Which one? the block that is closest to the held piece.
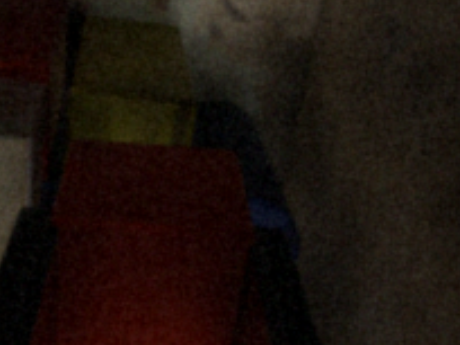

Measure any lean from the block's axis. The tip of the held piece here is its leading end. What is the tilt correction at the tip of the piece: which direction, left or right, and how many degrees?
Left, 3°

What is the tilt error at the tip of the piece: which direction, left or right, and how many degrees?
Right, 3°

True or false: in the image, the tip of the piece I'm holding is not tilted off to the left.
True

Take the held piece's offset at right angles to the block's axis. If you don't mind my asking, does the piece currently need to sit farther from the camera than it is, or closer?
farther

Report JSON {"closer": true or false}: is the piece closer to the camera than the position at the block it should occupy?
{"closer": true}

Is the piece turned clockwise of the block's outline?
No.

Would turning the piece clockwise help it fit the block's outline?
Yes.

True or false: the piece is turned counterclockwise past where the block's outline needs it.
True

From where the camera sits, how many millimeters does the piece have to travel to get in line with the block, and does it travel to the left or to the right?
4.0 mm, to the left

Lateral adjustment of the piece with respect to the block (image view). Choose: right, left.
Left

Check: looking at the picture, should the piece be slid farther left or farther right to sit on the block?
Farther left
